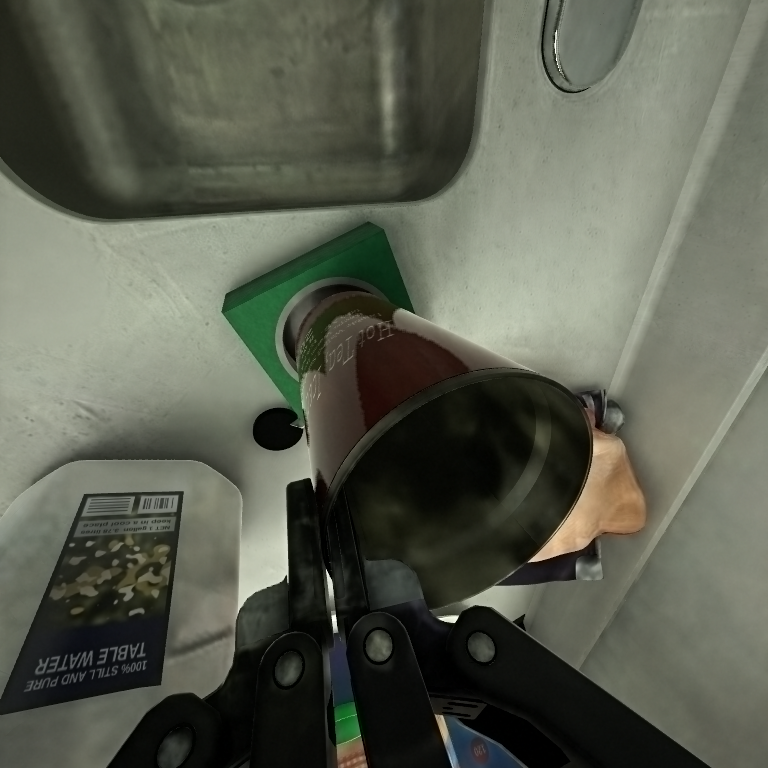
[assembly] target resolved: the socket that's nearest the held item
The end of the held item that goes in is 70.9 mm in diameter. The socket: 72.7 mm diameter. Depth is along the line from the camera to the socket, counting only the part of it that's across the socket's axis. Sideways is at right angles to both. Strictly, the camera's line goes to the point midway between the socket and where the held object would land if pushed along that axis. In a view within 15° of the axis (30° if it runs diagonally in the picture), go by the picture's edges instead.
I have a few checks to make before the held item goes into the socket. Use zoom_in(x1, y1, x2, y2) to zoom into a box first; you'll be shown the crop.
zoom_in(200, 160, 600, 560)
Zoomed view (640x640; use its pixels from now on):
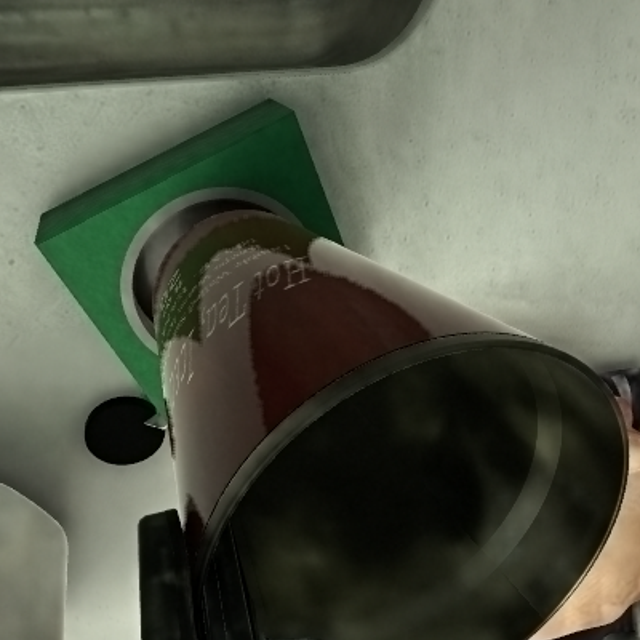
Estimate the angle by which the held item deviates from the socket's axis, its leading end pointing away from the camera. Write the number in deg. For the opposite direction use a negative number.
4
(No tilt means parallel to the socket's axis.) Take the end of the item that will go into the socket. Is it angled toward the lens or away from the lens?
Away from the lens
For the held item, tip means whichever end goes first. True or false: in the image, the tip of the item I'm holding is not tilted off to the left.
False
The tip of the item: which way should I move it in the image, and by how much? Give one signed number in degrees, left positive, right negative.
-4°
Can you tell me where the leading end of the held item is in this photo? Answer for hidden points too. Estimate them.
(242, 298)
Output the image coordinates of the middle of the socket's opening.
(224, 287)
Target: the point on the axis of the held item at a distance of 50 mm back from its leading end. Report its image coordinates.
(280, 351)
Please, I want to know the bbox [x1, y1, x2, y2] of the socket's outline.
[132, 198, 307, 363]
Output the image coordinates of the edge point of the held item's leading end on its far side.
(275, 366)
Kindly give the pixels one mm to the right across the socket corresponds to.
2.4
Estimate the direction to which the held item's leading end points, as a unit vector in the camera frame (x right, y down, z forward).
[-0.32, -0.42, 0.85]
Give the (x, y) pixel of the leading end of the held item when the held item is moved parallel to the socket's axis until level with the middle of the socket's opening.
(234, 283)
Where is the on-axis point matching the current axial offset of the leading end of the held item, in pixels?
(231, 302)
